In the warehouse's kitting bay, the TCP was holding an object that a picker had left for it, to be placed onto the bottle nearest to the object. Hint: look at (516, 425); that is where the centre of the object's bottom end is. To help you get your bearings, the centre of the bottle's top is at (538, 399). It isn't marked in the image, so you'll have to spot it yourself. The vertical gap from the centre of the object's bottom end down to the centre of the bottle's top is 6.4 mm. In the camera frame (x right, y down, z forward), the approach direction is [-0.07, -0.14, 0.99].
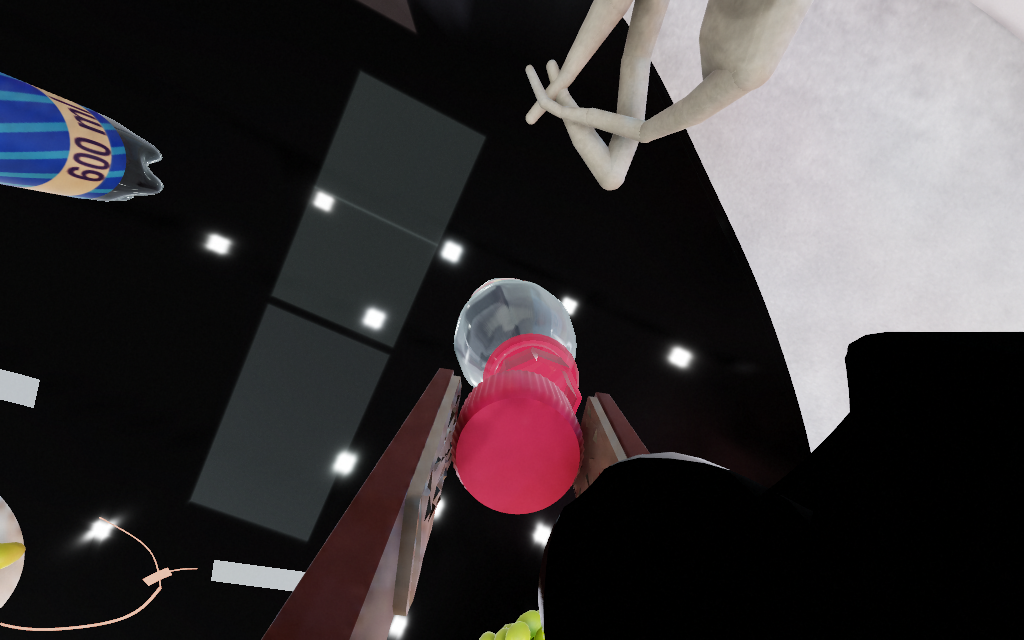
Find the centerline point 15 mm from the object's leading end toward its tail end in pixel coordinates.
(517, 454)
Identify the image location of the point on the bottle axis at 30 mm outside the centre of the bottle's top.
(561, 456)
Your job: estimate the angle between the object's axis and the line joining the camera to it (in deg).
24.6°
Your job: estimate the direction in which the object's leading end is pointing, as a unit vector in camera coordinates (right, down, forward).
[0.00, -0.13, 0.99]
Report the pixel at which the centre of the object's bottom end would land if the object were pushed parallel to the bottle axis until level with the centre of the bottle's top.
(514, 415)
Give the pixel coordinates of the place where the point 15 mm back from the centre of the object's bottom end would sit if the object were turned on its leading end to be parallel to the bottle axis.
(522, 455)
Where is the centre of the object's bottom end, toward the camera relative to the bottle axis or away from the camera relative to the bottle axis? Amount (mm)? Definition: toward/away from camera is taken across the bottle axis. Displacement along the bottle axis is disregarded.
away, 2 mm
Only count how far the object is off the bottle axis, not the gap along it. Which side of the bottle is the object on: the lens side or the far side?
the far side
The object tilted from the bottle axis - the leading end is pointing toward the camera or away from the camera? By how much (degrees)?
away, 1.5°
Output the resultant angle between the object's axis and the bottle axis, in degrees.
3.9°
